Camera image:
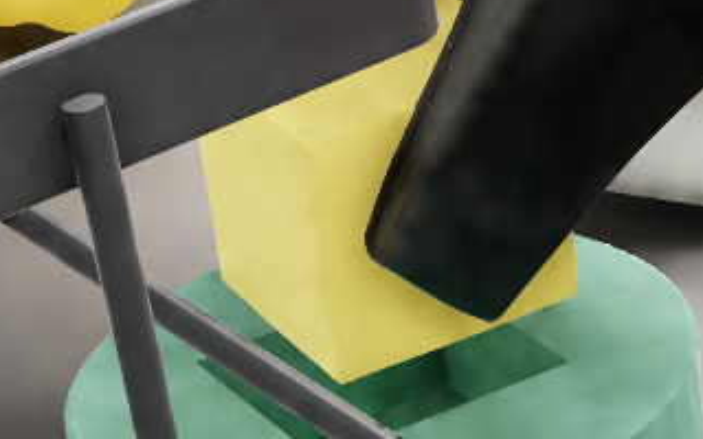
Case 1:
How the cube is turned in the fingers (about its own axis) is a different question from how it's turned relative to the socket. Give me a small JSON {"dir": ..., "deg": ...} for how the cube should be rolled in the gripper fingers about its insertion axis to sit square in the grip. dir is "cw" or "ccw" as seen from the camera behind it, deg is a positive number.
{"dir": "ccw", "deg": 4}
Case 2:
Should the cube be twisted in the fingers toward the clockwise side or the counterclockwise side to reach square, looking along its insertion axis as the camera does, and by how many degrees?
the counterclockwise side, 4 degrees
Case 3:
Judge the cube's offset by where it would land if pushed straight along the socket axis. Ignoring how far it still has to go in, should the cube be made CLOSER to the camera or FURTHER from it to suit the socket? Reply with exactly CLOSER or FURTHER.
CLOSER
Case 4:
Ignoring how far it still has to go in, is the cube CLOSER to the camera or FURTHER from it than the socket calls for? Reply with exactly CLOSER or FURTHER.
FURTHER
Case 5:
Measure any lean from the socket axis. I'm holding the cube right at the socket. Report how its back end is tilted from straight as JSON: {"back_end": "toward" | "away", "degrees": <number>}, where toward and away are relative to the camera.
{"back_end": "toward", "degrees": 3}
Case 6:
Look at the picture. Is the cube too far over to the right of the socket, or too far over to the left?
right
